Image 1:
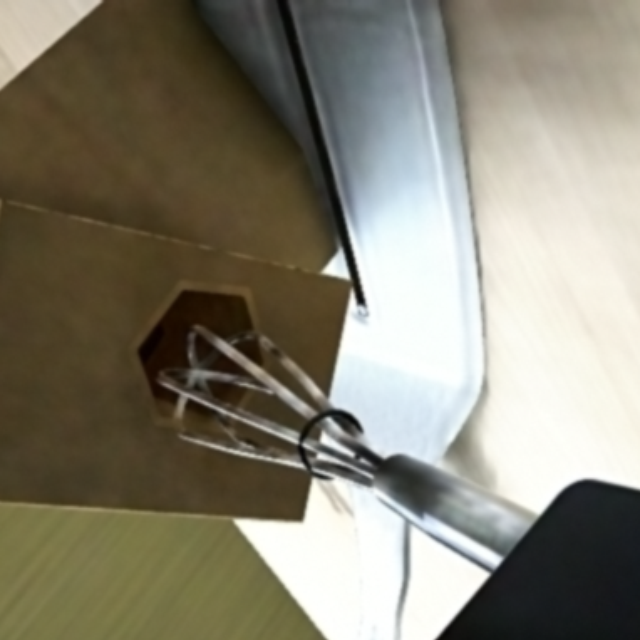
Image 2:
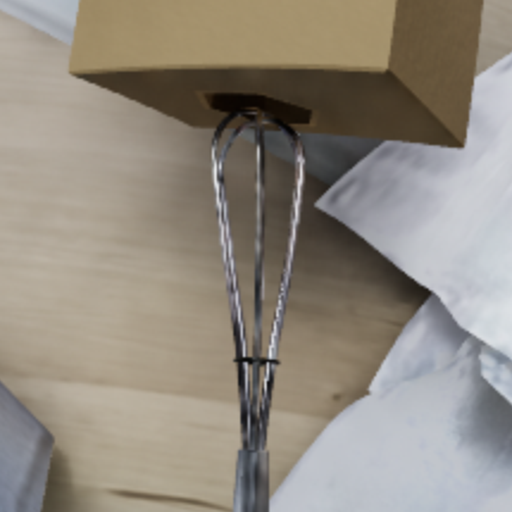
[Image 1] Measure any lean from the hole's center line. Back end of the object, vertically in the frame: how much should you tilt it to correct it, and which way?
3.6°, up
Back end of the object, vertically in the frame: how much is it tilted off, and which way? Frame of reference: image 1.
3.6°, down
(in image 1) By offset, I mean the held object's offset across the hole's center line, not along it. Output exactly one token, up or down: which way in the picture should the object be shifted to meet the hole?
up
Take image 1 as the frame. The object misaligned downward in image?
Yes
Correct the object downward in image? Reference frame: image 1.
No
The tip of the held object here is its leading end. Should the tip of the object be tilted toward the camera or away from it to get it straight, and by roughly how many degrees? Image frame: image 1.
Toward the camera, 10.1°
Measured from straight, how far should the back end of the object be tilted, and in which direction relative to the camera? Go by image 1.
10.1°, away from the camera
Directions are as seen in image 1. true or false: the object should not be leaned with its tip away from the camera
true
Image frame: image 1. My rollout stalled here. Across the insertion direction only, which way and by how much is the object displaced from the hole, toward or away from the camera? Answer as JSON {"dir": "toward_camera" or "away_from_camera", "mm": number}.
{"dir": "toward_camera", "mm": 1.1}
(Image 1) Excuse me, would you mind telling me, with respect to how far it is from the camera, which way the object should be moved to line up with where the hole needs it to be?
Farther from the camera
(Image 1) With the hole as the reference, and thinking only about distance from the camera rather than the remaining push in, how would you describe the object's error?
Closer to the camera than the target
